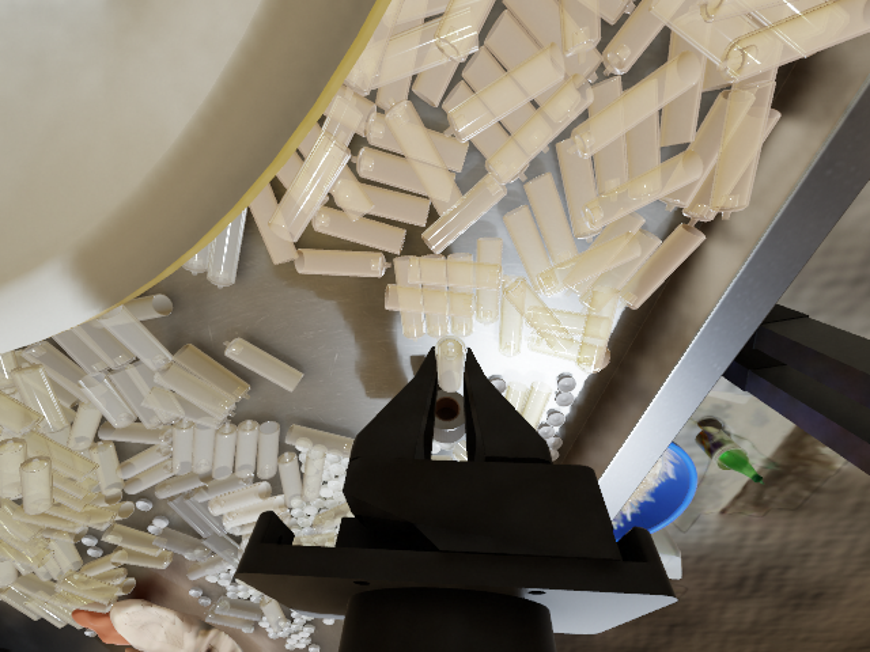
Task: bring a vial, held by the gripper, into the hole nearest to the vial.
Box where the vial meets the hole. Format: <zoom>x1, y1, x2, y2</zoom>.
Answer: <zoom>360, 270, 520, 430</zoom>
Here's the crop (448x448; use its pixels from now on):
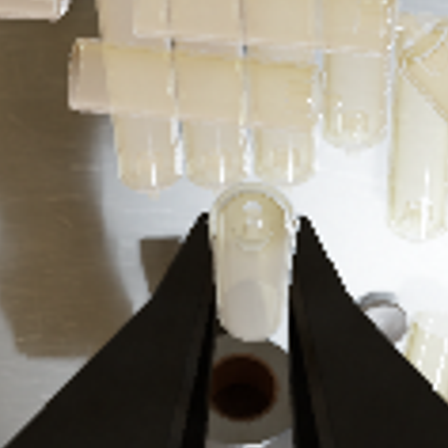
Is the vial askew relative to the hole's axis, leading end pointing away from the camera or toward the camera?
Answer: away
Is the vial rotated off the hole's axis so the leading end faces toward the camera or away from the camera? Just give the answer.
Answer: away
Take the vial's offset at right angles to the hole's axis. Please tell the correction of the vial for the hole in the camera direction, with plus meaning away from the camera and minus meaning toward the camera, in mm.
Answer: -6.7 mm
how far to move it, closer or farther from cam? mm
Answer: closer, 6.7 mm
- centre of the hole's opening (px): (241, 386)
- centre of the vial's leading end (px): (251, 307)
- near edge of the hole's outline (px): (240, 418)
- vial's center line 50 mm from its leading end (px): (252, 217)
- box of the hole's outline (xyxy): [207, 356, 275, 418]
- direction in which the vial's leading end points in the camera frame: [0.04, 0.44, 0.90]
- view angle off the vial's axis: 17°
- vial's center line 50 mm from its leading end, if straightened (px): (257, 147)
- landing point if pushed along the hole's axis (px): (249, 360)
